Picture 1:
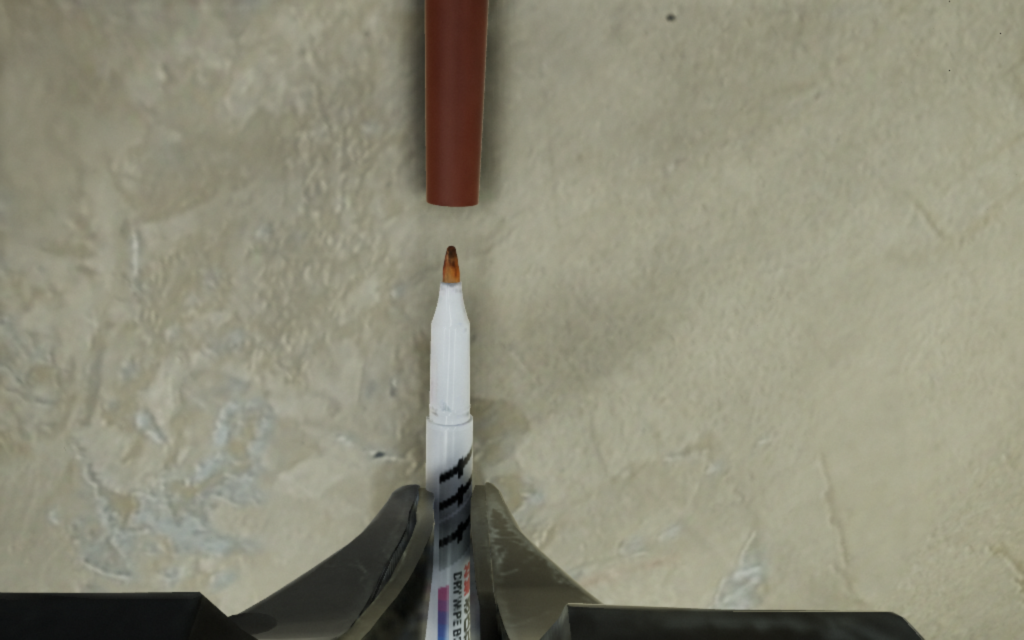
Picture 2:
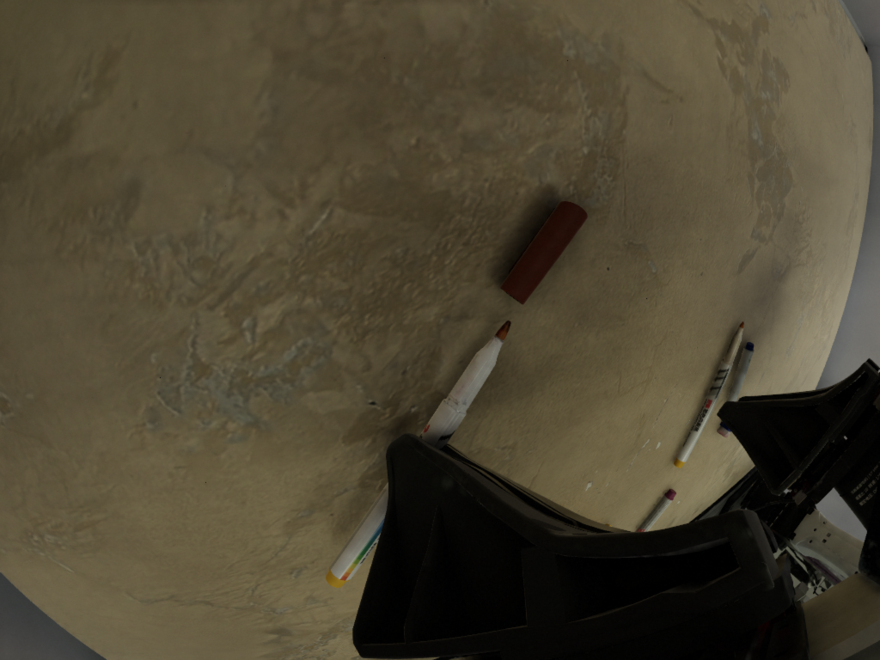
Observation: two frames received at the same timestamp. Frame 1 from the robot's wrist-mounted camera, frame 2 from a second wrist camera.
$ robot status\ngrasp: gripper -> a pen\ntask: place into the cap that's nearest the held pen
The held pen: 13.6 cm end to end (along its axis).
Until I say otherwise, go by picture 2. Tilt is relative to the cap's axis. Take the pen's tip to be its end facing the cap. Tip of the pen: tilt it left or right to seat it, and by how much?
Right by 5°
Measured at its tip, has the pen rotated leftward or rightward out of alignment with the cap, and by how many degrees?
Leftward, 5°
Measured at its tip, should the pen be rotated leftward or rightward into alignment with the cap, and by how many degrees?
Rightward, 5°
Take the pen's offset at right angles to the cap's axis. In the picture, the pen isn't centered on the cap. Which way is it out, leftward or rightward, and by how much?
Rightward, 4.8 mm
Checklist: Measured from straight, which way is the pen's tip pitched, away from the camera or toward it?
The tip is pitched 4° away from the camera.
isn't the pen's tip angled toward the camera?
no
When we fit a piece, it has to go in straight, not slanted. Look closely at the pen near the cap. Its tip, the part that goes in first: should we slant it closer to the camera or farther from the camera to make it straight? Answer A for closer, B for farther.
A
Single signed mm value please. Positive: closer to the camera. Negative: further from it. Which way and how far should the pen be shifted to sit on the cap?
-5.5
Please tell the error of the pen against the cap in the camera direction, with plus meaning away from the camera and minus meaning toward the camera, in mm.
-5.5 mm
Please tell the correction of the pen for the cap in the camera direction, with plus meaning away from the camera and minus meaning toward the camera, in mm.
+5.5 mm
